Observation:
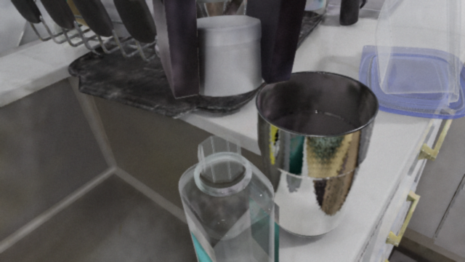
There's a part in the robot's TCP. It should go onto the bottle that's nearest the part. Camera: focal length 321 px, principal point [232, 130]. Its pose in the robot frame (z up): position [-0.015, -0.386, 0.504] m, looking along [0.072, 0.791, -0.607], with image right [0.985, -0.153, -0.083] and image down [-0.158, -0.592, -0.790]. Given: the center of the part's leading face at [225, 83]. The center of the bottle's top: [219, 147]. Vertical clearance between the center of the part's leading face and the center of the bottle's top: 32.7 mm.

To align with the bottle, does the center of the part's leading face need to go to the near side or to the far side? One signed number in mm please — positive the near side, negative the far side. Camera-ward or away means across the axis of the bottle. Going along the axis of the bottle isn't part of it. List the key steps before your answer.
Leading end at [225, 83], bottle at [219, 147]
Gap along the axis ≈ 32.7 mm
Pushed straight on, it lands at [233, 160]
Its miss has a component of 13.9 px to the near side
Scale that way ≈ 1.72 px/mm
Offset = 13.9 / 1.72 = 8.1 mm
Answer: -8.1

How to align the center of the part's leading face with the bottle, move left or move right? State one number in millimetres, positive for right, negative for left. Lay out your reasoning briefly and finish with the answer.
Leading end at [225, 83], bottle at [219, 147]
Gap along the axis ≈ 32.7 mm
Pushed straight on, it lands at [233, 160]
Its miss has a component of 12.8 px right
Scale that way ≈ 2.59 px/mm
Offset = 12.8 / 2.59 = 4.9 mm
Answer: -4.9

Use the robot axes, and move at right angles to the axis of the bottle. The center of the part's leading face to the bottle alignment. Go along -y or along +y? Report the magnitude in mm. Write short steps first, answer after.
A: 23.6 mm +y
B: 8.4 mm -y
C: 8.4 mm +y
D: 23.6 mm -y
Move right ≈ -5.0 mm, along [1.00, -0.06, 0.00]
Move to the far side ≈ 8.1 mm, along [0.06, 1.00, 0.00]
y: -5.0 × -0.06 + 8.1 × 1.0 = 8.4 mm
Answer: C

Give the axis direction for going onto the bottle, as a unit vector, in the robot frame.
[0.00, 0.00, -1.00]

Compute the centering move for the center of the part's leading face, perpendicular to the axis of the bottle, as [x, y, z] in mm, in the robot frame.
[-4.5, 8.4, 0.0]

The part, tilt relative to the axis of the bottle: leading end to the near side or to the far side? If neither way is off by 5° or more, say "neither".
Near side

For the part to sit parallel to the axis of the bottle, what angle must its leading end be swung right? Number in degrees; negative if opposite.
2

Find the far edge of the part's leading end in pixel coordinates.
[223, 72]

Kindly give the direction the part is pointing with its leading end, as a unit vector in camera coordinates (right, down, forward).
[0.06, 0.89, 0.46]

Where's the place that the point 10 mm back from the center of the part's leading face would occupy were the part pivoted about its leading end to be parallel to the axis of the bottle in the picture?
[222, 53]
